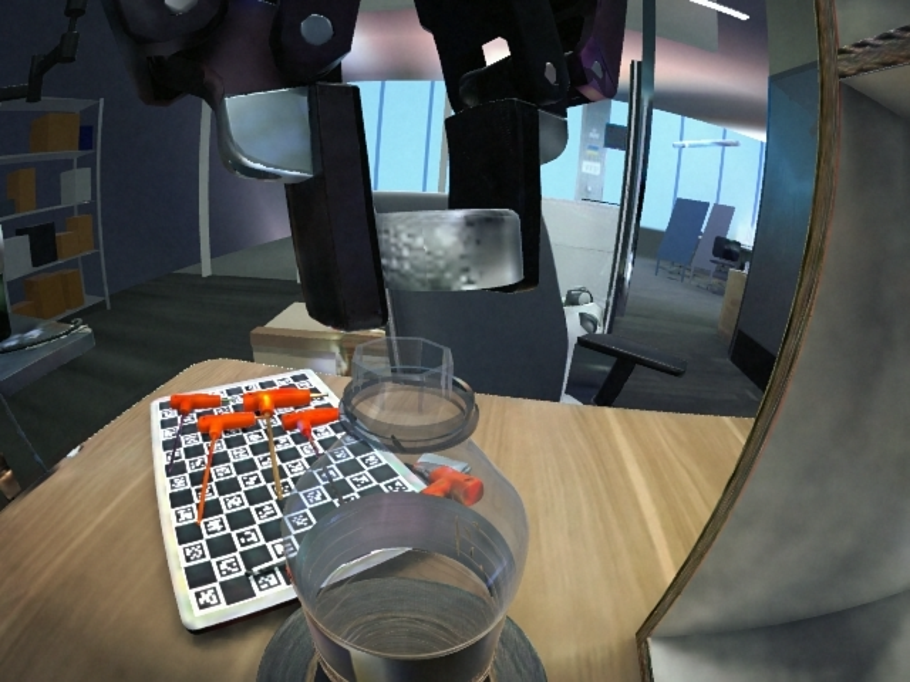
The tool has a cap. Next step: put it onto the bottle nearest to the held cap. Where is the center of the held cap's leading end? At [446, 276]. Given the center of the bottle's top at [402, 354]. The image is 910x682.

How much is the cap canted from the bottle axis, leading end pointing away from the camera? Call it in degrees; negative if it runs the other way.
-3
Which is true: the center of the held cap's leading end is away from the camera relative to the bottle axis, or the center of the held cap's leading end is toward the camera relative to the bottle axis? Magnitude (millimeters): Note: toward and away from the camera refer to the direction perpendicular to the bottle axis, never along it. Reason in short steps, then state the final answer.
Leading end at [446, 276], bottle at [402, 354]
Gap along the axis ≈ 18.1 mm
Pushed straight on, it lands at [439, 371]
Its miss has a component of 15.3 px toward the camera
Scale that way ≈ 2.13 px/mm
Offset = 15.3 / 2.13 = 7.2 mm
Final answer: toward, 7.2 mm
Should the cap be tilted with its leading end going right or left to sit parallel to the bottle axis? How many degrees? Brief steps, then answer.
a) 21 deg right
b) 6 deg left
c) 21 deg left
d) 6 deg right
Leading end at [446, 276]
10 mm back along its center line: [444, 218]
If it were straight, that would be at [450, 218]
The difference has a component of 6.3 px left
At about 5.98 px/mm, that's 6.3 / 5.98 = 1.1 mm
Its tail end leans asin(1.1 / 10) = 6° that way, so its leading end points right
Final answer: b
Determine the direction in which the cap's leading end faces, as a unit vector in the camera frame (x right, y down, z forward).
[0.03, 0.95, 0.31]
